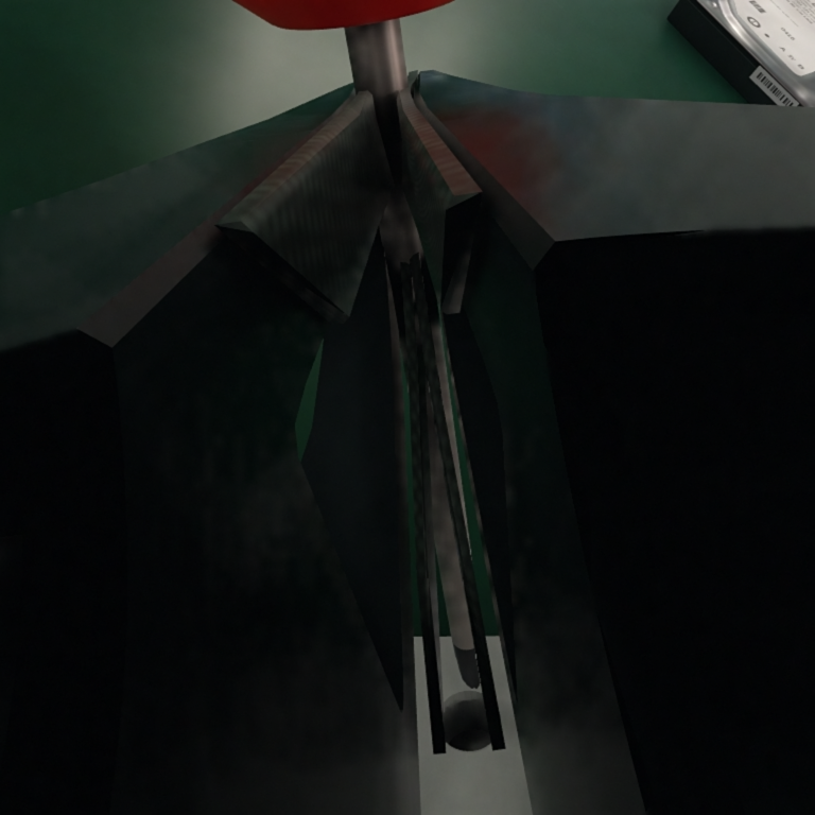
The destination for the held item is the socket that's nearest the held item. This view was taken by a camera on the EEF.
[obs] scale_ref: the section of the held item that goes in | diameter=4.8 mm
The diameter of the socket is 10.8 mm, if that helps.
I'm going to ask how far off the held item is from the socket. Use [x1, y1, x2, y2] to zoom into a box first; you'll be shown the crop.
[340, 590, 550, 800]
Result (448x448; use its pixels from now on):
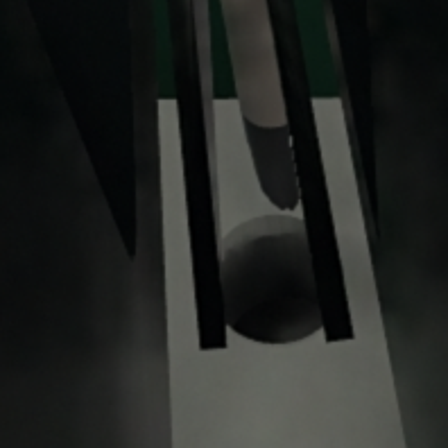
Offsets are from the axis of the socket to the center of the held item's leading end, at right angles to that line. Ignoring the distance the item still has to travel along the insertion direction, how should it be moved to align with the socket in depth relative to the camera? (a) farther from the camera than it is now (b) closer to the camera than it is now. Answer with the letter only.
b
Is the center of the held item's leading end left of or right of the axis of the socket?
right
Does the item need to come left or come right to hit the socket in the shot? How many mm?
Left, 1.7 mm
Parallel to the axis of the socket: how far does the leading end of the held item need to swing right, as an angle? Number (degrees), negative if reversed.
-1
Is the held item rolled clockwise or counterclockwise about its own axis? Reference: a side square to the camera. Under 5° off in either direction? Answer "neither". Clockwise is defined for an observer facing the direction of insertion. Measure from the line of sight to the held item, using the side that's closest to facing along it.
clockwise
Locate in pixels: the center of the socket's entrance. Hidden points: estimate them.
[275, 277]
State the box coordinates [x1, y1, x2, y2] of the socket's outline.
[207, 214, 344, 344]
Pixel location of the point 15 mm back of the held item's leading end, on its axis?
[270, 89]
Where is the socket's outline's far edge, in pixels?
[267, 214]
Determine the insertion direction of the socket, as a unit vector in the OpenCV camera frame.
[0.13, 0.78, 0.61]
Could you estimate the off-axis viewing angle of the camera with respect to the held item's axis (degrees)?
32°
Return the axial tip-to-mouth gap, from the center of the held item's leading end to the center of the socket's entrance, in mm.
4.4 mm
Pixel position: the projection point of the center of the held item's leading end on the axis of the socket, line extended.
[271, 247]
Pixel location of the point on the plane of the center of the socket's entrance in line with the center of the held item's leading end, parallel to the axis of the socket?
[291, 234]
